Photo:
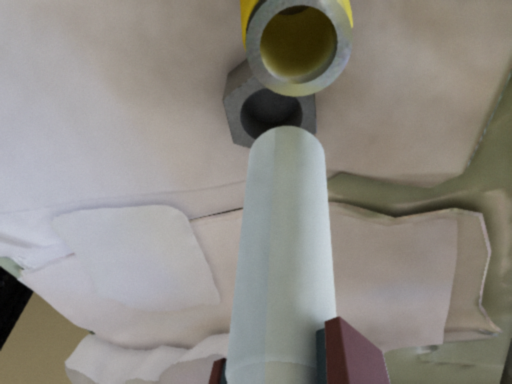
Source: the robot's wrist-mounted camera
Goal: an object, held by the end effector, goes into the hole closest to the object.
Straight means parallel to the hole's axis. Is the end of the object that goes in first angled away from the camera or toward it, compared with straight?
away
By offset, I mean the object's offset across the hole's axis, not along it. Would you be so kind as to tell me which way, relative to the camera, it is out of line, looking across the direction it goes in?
Toward the camera
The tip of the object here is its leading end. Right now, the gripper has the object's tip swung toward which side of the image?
Right
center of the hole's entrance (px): [271, 117]
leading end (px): [286, 155]
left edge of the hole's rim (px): [240, 118]
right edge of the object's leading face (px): [322, 155]
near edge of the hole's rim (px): [269, 87]
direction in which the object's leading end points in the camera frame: [0.08, -0.63, 0.77]
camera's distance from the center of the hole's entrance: 21.8 cm
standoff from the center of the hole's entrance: 47 mm
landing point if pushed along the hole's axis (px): [283, 108]
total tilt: 3.6°
